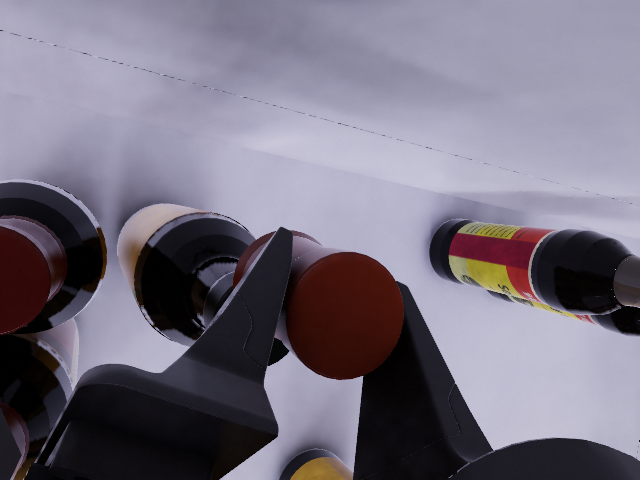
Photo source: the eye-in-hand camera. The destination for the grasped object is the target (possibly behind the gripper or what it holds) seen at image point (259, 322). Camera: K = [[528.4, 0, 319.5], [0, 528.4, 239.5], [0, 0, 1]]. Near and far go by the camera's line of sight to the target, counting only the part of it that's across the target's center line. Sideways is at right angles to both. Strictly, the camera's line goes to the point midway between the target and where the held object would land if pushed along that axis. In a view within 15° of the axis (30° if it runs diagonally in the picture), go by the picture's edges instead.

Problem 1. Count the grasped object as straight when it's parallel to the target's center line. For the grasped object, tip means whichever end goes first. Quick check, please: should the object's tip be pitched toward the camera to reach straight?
Yes
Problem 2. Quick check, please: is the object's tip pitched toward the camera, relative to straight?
No
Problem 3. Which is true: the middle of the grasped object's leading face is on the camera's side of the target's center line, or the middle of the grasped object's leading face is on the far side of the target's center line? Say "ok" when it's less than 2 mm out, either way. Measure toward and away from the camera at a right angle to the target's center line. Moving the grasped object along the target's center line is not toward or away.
ok
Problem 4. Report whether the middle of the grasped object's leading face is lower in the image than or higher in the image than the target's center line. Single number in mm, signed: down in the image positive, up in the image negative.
-16
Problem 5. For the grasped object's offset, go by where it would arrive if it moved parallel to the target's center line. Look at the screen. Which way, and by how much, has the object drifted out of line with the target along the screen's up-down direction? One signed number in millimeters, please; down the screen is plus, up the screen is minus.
-16 mm
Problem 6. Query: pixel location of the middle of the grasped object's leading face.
[286, 284]
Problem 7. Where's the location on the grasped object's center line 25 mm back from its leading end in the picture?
[309, 294]
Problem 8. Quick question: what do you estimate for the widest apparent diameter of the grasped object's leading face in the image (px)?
109
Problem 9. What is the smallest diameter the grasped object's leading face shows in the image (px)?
103
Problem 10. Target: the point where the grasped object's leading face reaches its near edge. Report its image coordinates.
[240, 257]
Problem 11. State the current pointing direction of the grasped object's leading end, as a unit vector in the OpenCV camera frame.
[-0.34, -0.05, 0.94]
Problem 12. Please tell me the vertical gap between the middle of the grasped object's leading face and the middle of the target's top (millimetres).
4
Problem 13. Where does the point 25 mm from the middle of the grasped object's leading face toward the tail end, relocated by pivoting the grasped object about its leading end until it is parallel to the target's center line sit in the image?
[315, 297]
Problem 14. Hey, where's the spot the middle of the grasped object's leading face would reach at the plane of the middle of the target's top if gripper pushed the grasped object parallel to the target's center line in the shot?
[283, 283]
